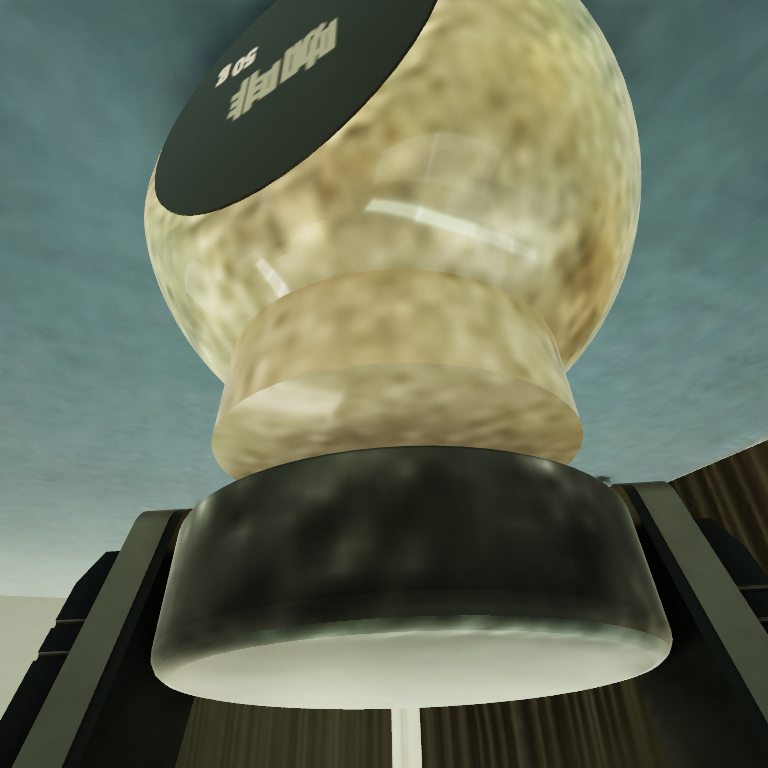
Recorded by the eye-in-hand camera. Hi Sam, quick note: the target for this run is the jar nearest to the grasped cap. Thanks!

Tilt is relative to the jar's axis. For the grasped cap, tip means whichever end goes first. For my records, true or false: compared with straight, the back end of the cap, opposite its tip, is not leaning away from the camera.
True
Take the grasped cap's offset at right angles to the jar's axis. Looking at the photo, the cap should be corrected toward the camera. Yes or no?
Yes
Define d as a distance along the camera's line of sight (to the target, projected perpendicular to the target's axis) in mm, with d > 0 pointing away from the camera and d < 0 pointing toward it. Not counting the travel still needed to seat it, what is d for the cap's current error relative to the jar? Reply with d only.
7
